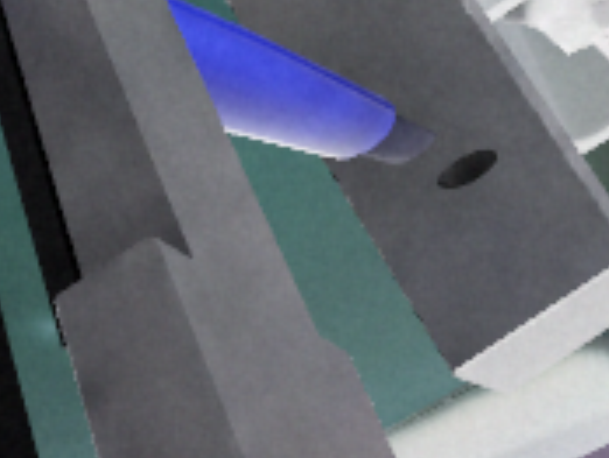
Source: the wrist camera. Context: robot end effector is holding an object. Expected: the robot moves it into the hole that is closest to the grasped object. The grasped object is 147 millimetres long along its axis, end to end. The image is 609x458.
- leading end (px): (417, 149)
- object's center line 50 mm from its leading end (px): (255, 90)
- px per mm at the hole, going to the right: 7.5
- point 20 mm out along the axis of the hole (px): (422, 136)
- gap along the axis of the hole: 10.2 mm
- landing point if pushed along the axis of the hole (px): (440, 165)
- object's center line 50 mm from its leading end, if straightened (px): (269, 45)
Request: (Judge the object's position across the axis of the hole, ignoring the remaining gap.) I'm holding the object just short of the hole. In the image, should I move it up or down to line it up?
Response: down
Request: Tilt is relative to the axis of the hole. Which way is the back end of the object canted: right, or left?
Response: It's canted left.
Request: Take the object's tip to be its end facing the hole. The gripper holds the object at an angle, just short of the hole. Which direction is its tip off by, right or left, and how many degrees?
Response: Right, 2 degrees
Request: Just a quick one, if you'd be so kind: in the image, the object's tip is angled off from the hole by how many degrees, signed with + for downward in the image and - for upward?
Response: -5°
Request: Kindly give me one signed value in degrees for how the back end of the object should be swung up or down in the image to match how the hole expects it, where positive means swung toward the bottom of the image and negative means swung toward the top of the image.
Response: -5°
